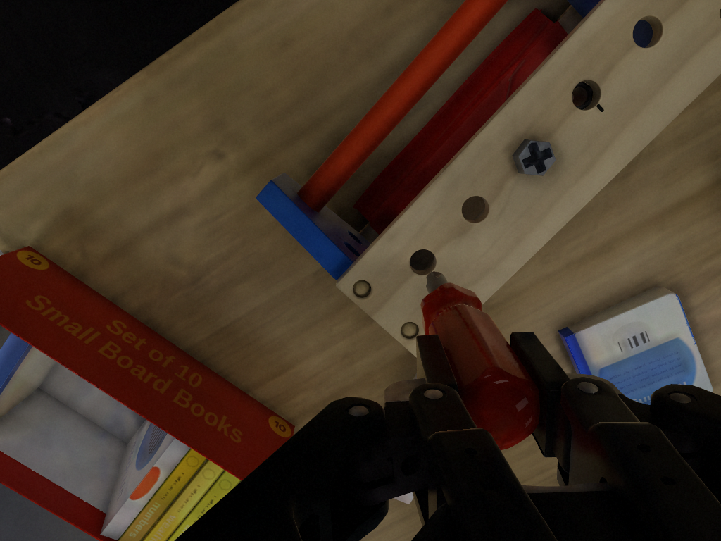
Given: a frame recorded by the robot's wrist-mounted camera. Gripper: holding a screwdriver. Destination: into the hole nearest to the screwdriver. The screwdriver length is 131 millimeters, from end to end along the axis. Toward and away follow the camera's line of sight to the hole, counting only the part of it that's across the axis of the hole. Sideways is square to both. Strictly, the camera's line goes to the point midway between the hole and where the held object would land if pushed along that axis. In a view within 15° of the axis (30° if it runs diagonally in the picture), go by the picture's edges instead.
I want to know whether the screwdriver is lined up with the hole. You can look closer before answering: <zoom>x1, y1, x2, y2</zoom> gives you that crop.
<zoom>380, 220, 480, 320</zoom>
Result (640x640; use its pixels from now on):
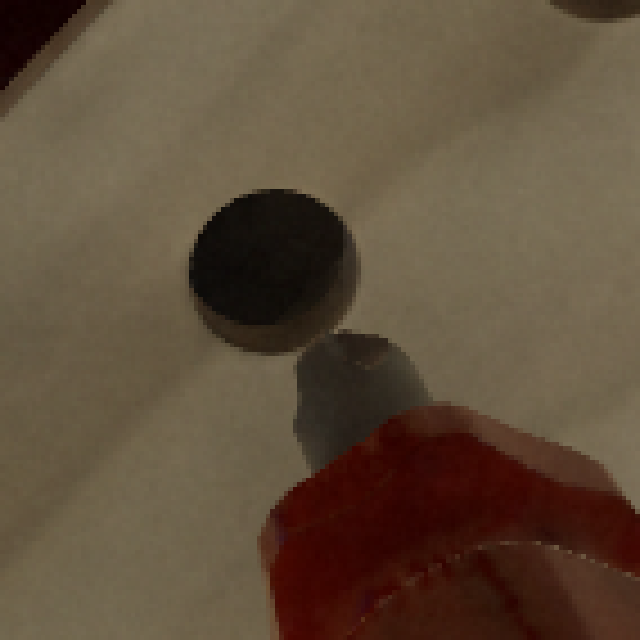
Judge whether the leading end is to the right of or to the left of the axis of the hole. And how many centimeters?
Right, 0.2 cm
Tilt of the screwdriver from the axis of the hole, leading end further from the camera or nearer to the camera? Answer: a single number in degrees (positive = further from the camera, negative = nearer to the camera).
-0.9
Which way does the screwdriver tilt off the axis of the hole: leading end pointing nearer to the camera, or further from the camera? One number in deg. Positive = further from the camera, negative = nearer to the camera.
-0.9
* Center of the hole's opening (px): (274, 272)
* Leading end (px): (333, 353)
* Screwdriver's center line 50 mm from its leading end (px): (437, 573)
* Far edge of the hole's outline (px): (308, 345)
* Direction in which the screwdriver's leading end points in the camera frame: [0.00, -0.28, 0.96]
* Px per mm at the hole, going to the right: 11.5
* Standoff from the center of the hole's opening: 2.8 cm
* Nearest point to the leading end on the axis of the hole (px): (313, 358)
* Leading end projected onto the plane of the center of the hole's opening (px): (292, 267)
